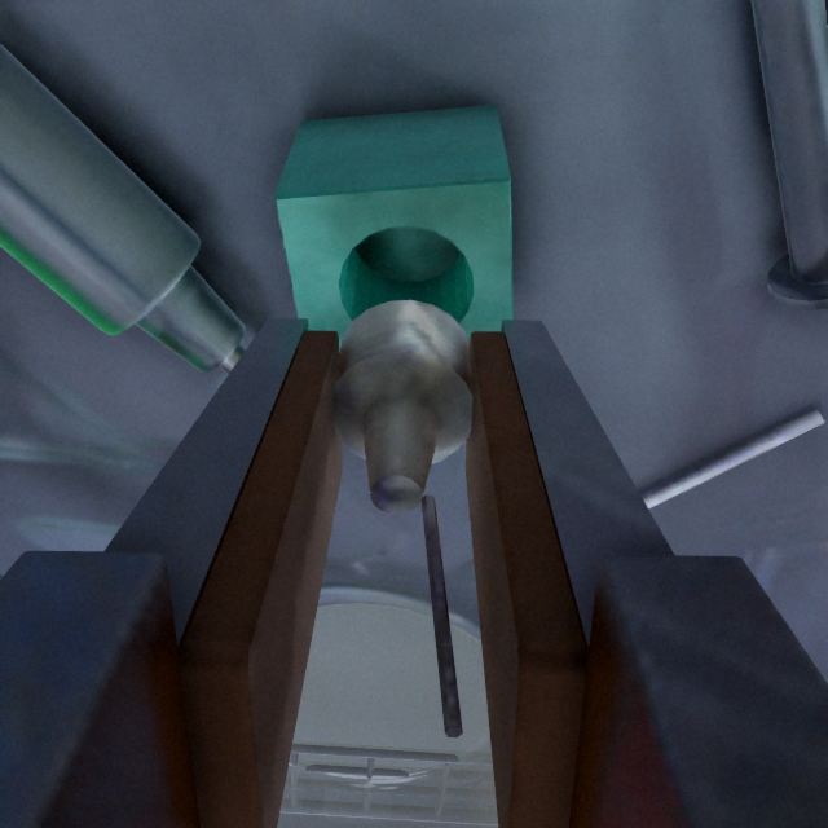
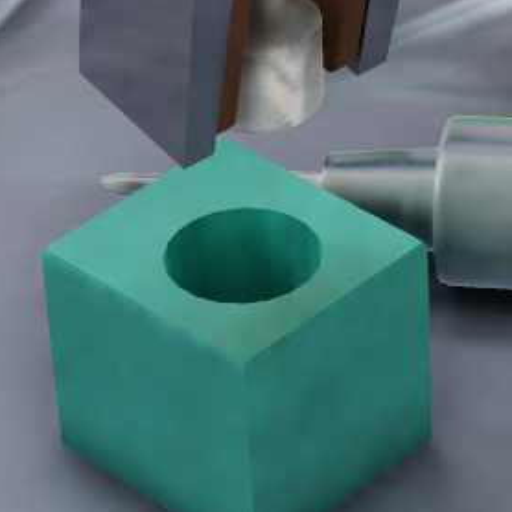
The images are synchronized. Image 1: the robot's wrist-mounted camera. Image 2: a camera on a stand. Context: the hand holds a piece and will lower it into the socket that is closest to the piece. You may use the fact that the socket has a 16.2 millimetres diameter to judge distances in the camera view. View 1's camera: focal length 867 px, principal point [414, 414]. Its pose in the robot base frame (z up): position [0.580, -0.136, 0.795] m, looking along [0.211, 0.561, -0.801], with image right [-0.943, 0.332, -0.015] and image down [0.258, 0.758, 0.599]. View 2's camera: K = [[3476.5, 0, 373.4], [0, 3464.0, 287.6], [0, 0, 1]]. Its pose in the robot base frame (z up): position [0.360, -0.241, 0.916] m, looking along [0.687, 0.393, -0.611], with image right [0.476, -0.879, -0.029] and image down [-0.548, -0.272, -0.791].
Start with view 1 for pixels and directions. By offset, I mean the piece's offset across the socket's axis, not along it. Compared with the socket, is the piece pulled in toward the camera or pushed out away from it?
Pulled in

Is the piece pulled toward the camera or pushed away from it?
pulled

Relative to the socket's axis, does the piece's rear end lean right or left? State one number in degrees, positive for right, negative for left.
-1.0

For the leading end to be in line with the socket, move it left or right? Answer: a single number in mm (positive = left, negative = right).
0.3

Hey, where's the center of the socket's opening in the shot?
[406, 288]

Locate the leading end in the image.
[406, 358]

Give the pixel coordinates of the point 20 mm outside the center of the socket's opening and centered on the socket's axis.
[402, 383]

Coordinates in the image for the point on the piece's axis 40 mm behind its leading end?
[379, 720]

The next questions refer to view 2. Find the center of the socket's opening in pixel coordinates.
[243, 254]

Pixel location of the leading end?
[257, 95]

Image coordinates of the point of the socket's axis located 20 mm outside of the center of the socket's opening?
[232, 93]

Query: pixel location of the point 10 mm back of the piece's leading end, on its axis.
[253, 9]

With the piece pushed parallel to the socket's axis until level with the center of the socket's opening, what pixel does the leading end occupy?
[267, 275]

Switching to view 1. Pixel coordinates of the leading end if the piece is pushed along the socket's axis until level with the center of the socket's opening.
[410, 255]

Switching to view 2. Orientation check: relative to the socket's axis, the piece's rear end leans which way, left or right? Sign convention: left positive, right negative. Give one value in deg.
-1.0

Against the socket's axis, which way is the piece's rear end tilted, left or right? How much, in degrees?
Right, 1.0°
